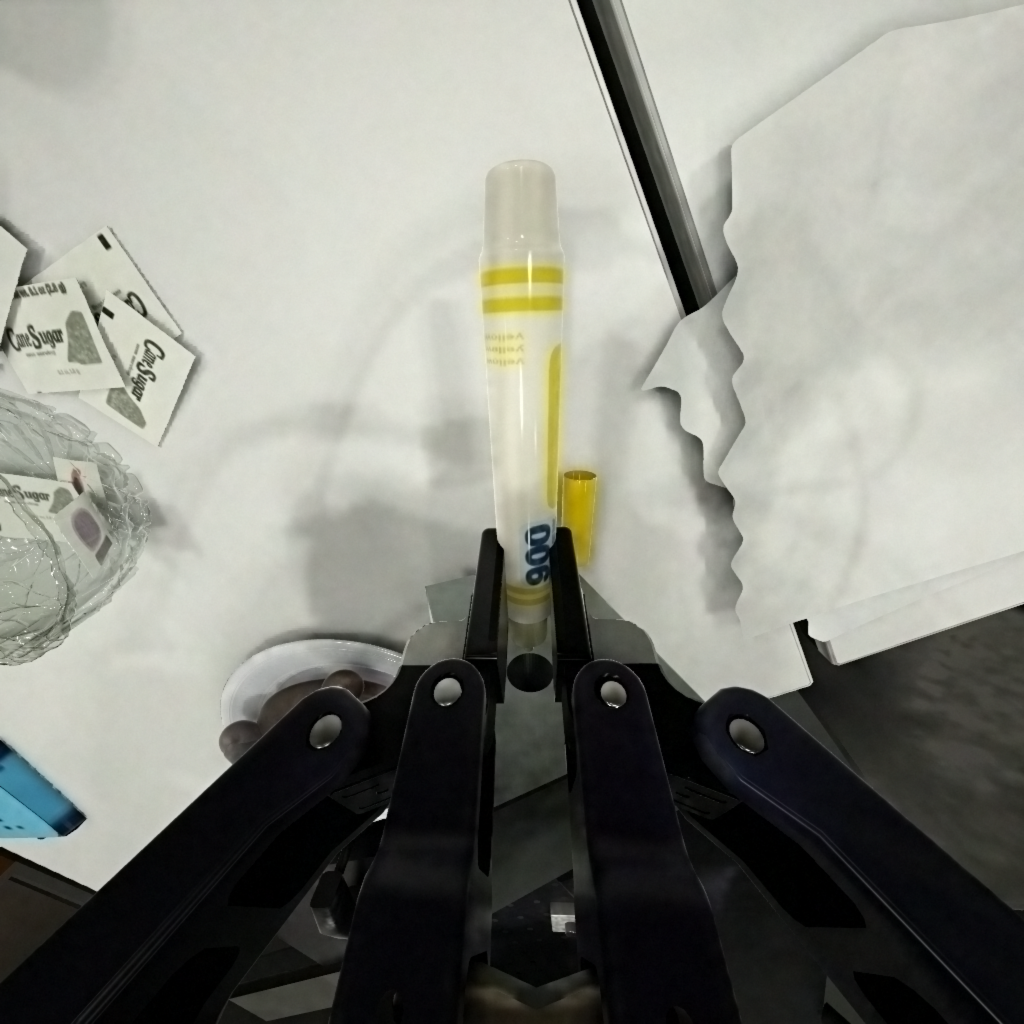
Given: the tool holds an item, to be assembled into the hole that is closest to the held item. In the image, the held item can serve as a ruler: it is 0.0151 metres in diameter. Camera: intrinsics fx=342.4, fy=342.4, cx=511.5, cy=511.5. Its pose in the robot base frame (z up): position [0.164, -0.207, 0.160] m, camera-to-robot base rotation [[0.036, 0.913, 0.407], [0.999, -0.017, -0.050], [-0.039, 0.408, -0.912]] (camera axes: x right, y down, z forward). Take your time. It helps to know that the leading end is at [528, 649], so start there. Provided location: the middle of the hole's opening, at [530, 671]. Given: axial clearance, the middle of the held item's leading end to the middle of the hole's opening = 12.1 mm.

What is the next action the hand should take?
Tilt the item's tail end 5° away from the viewer, pivoting on its leading end. Move the item 2.2 mm away from the viewer. Then guide it straight in.

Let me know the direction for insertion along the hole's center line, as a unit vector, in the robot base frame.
[1.00, 0.00, 0.00]

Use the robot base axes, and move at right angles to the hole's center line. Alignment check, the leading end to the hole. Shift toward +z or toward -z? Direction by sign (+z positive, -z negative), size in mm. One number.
-2.2

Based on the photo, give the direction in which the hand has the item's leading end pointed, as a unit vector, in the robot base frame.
[1.00, 0.00, -0.08]
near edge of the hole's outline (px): [530, 692]
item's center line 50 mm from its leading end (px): [525, 511]
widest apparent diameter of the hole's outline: 47 px
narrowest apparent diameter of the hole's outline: 39 px
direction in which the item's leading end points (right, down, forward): [0.04, 0.88, 0.48]
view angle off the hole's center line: 41°
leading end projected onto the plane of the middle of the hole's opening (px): [529, 677]
